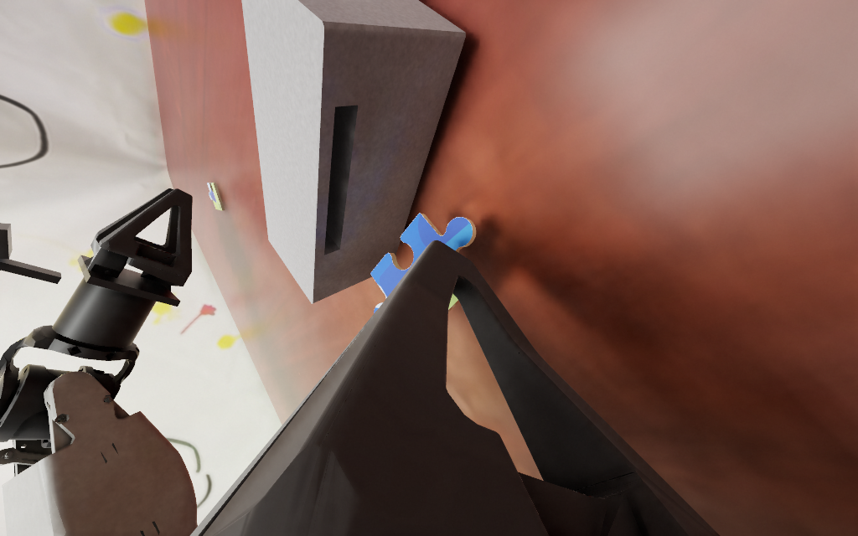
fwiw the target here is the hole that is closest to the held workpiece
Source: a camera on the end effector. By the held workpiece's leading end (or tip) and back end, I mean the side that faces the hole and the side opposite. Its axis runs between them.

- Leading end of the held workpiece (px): [395, 244]
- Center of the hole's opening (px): [338, 193]
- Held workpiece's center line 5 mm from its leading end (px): [403, 255]
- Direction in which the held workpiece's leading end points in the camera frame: [-0.58, -0.74, 0.35]
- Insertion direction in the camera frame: [-0.62, -0.70, 0.35]
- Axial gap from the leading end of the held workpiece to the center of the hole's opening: 14 mm
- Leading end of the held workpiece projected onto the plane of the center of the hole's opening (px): [372, 217]
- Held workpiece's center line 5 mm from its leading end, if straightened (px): [404, 254]
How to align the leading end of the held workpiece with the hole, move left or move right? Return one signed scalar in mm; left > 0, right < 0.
+3
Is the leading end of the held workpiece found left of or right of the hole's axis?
Right
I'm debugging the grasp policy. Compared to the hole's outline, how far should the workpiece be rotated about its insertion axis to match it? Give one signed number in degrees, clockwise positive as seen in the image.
-27°
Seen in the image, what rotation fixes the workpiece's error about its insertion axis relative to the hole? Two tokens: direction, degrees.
anticlockwise 27
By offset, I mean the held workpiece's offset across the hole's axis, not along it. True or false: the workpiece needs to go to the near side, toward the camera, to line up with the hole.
True
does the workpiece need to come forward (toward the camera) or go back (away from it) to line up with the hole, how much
forward, 21 mm
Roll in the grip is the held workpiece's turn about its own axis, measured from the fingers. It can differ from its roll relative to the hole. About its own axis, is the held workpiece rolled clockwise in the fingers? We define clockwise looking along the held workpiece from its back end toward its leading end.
Yes
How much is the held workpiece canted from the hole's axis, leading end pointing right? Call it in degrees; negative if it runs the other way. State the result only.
+3
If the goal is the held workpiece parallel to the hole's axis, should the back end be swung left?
No
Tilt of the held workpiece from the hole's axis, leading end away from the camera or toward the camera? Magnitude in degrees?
0°
